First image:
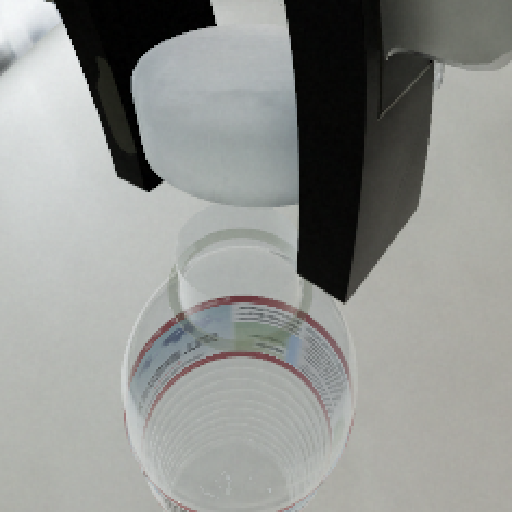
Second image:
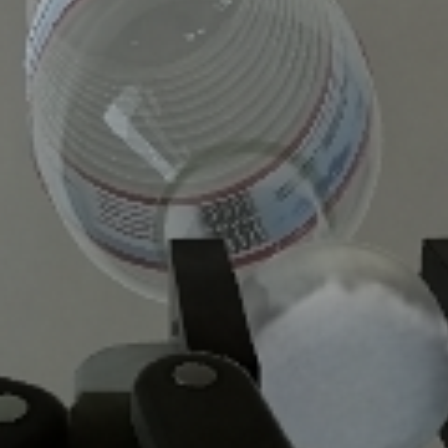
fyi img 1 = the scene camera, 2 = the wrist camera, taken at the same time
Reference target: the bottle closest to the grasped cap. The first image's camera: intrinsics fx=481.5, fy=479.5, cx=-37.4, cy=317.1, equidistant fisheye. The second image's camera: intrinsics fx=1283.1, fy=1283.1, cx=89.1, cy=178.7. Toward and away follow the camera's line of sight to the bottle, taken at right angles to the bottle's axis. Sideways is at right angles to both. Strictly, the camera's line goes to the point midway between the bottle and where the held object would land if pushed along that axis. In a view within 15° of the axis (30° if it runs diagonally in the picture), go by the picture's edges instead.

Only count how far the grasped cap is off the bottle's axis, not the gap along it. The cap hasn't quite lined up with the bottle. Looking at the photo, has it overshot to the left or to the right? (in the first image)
It has overshot to the right.

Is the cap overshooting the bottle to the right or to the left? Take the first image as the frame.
right

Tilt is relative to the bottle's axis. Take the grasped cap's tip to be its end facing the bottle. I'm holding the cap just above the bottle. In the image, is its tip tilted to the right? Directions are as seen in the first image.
No

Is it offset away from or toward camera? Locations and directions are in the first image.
Toward

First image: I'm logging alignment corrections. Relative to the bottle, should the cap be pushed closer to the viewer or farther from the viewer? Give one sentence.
It should be pushed farther from the viewer.

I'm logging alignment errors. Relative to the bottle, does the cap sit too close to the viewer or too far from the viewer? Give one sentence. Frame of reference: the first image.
It sits too close to the viewer.

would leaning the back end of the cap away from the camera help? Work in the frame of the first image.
no

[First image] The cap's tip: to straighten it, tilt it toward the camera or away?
Away, by 6°.
